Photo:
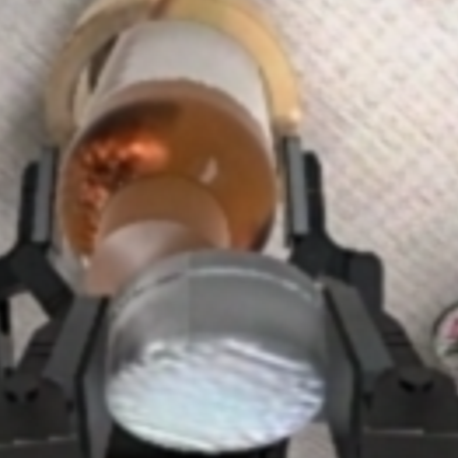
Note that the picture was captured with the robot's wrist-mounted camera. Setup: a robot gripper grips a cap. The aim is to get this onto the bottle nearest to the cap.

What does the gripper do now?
Tilt the cap's back end 19 degrees closer to the camera, pivoting on its leading end. Move the cap 12.6 mm left and 13.6 mm farther from the camera. Then guide it straight on.
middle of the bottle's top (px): (157, 284)
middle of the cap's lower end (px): (216, 318)
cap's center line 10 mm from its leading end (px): (218, 361)
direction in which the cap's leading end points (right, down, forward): [0.01, -0.64, 0.77]
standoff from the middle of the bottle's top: 34.0 mm
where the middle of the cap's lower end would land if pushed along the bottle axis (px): (212, 234)
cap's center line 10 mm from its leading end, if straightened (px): (218, 348)
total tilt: 19 degrees
